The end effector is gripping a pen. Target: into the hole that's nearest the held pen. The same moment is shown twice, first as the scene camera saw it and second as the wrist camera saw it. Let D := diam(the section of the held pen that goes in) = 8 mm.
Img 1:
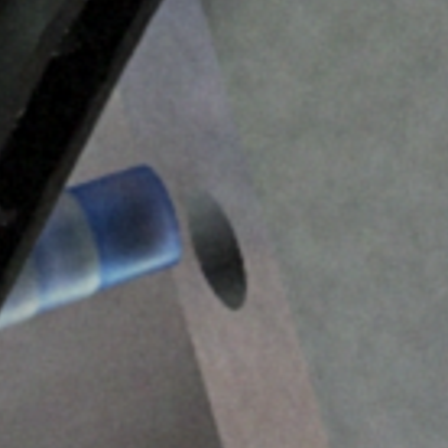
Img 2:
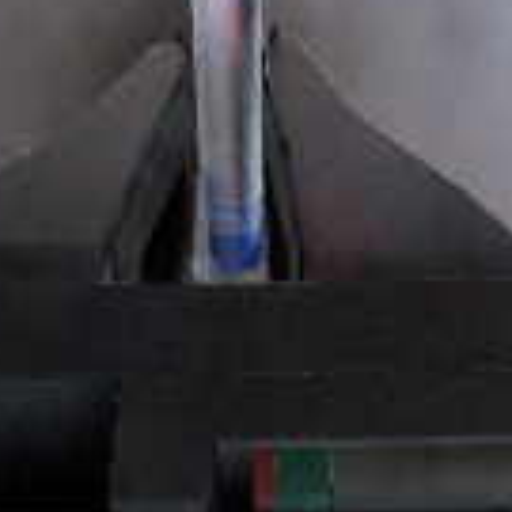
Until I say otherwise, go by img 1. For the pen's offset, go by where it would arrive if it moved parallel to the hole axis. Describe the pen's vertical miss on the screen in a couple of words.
Too far up

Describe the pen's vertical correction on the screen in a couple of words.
Move it down

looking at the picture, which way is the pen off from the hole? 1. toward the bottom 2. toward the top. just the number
2
